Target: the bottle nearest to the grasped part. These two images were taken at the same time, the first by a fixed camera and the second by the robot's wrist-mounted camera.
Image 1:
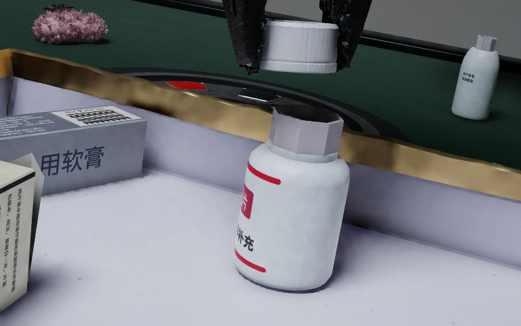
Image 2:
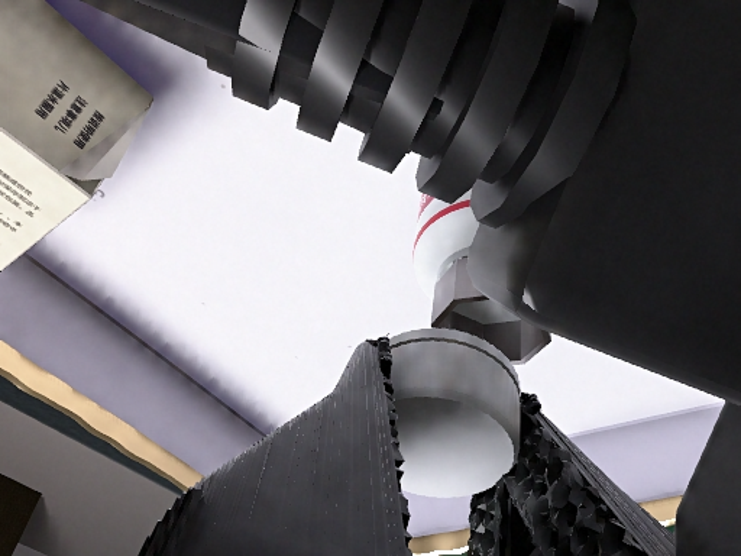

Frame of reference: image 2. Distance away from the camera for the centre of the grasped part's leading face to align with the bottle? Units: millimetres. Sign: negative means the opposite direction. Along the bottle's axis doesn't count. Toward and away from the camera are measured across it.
2
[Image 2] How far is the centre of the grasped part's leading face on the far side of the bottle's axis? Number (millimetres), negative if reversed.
-2
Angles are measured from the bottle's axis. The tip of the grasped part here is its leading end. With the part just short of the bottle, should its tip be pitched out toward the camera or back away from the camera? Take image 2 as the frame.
Out toward the camera
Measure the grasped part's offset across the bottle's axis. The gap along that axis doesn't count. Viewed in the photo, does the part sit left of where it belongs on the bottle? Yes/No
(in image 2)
Yes
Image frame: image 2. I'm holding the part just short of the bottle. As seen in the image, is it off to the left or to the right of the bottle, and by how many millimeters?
To the left, 9 mm
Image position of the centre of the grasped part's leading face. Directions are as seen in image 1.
(291, 68)
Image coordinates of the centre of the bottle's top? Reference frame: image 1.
(308, 113)
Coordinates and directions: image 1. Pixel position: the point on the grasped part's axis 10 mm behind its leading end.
(293, 38)
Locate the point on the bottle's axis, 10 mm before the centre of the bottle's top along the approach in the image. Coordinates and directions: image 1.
(313, 85)
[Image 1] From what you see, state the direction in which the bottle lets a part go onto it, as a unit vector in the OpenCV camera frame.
[-0.15, 0.94, 0.30]
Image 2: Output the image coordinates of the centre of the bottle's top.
(490, 333)
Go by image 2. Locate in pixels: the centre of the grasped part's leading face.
(439, 384)
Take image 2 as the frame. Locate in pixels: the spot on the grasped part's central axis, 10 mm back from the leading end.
(435, 426)
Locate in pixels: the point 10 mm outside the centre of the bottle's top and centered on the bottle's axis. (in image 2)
(489, 373)
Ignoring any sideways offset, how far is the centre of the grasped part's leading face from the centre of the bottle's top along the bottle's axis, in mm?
15 mm
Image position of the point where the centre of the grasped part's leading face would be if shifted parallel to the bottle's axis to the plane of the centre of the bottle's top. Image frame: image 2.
(445, 323)
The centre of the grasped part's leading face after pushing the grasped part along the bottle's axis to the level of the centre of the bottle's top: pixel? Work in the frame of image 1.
(283, 112)
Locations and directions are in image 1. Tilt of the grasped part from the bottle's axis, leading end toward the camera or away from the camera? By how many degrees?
6° toward
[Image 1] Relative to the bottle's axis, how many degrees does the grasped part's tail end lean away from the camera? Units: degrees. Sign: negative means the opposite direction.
6
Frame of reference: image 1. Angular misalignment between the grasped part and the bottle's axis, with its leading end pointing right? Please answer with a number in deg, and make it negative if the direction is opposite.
5
